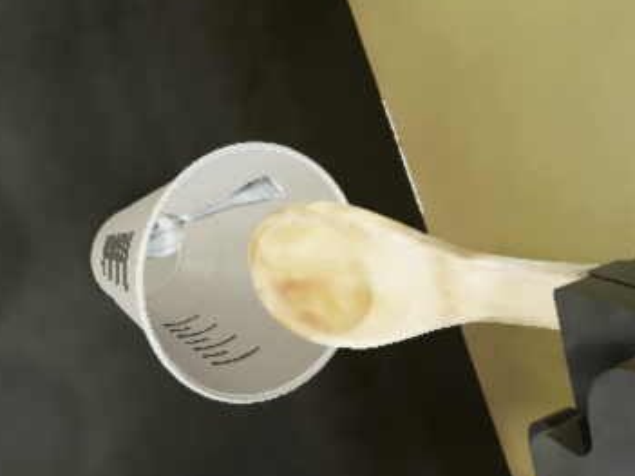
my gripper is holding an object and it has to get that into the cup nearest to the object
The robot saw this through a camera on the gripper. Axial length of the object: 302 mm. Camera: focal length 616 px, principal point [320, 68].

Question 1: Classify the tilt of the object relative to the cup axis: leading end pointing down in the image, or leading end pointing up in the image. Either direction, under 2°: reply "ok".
ok
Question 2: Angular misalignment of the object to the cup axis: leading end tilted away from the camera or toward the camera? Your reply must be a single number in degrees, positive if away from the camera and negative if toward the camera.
-8
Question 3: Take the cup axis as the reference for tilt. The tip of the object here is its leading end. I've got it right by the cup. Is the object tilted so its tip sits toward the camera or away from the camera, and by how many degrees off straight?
Tip toward the camera, 8°
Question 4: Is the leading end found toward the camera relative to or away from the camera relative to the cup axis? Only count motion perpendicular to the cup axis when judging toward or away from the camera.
toward
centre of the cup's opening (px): [261, 265]
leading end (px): [256, 268]
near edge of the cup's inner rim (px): [145, 251]
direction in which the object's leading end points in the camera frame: [-0.63, 0.17, 0.76]
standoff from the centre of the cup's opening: 11 mm
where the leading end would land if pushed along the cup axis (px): [243, 266]
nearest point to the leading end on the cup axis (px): [274, 267]
